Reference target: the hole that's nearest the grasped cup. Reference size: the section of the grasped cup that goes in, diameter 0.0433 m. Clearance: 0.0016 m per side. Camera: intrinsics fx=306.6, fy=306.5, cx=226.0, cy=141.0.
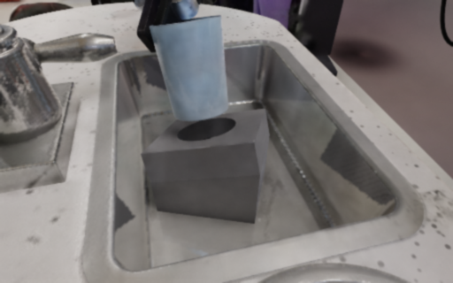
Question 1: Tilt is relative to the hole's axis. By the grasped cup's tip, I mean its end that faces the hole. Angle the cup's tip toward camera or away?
toward
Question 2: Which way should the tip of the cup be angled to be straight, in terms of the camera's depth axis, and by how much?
Toward the camera, 2.6°
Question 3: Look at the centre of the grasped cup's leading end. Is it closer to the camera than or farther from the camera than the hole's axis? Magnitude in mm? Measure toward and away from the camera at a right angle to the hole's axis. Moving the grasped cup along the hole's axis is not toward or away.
Can't tell exactly from this view: somewhere between 3 mm closer and 8 mm farther. I'd look again from closer, or from another side.
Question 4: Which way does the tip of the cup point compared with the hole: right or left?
Left
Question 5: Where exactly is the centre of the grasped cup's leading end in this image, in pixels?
[201, 111]
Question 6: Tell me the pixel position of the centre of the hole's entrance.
[206, 128]
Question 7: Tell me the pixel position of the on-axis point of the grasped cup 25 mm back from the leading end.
[195, 79]
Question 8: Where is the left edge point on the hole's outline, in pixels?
[177, 135]
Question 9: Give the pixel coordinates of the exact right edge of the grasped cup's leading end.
[228, 107]
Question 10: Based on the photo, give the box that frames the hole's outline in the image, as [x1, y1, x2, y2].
[177, 117, 235, 141]
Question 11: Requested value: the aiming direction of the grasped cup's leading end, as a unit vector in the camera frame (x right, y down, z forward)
[0.13, 0.90, 0.41]
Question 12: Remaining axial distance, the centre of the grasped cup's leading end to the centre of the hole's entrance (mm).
14 mm
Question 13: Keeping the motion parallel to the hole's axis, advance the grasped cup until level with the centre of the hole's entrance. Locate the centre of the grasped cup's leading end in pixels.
[205, 128]
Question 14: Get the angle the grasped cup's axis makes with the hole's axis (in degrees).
4.4
